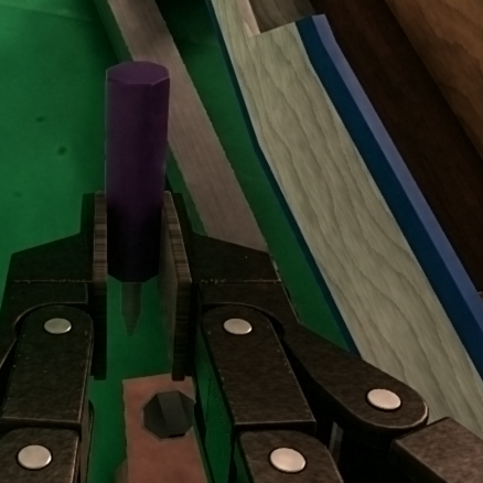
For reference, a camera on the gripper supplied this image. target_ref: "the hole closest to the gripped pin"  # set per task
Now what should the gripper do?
Tilt the gripped pin's back end 15° left and 12° toward the camera, pivoting on its leading end. Move the gripped pin 0.003 m right and 0.002 m toward the camera. Then slide it straight in.
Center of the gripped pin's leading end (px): (130, 333)
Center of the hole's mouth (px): (169, 414)
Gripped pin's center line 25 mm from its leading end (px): (133, 235)
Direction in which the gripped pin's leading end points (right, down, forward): [0.03, 0.83, 0.55]

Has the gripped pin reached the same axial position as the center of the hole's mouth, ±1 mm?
No
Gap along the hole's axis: 0.031 m
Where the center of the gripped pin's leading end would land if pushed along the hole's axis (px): (155, 409)
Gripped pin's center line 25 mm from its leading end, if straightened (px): (105, 258)
